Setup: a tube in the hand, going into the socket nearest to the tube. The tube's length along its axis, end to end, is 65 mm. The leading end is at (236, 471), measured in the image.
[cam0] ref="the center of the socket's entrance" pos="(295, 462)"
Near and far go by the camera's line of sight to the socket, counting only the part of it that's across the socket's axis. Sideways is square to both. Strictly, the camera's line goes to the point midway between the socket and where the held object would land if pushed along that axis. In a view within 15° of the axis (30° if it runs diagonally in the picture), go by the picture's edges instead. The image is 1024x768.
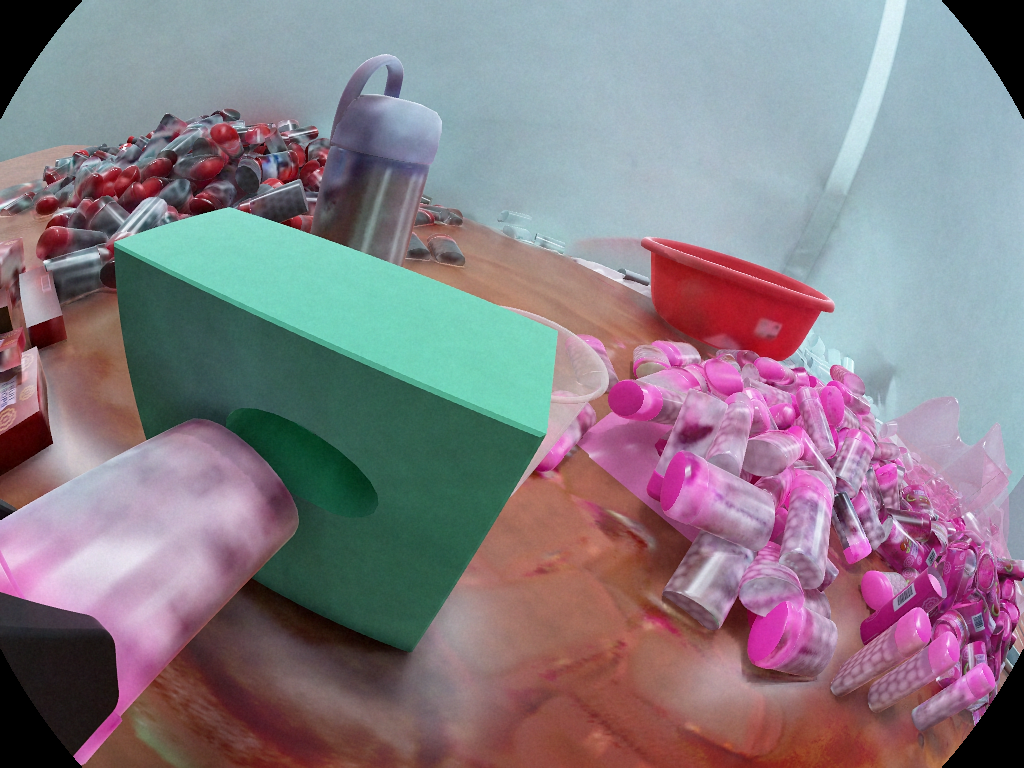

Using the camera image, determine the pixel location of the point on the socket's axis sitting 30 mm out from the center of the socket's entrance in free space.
(205, 583)
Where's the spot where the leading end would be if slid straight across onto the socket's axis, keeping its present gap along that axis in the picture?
(281, 479)
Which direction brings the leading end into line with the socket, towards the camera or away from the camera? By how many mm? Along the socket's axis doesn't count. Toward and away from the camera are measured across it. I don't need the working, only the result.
11.0 mm towards
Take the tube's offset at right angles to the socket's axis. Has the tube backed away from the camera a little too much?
Yes
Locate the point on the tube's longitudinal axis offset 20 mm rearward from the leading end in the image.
(164, 521)
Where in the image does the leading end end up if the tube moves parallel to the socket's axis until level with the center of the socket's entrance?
(249, 456)
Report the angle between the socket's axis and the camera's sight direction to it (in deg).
56.3
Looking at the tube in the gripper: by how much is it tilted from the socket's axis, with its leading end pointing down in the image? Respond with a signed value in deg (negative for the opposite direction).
11.1
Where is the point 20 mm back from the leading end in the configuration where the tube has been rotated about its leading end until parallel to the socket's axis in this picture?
(177, 541)
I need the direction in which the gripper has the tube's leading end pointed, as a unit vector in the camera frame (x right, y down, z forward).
[0.17, -0.28, 0.94]
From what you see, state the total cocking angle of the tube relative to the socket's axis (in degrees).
13.0
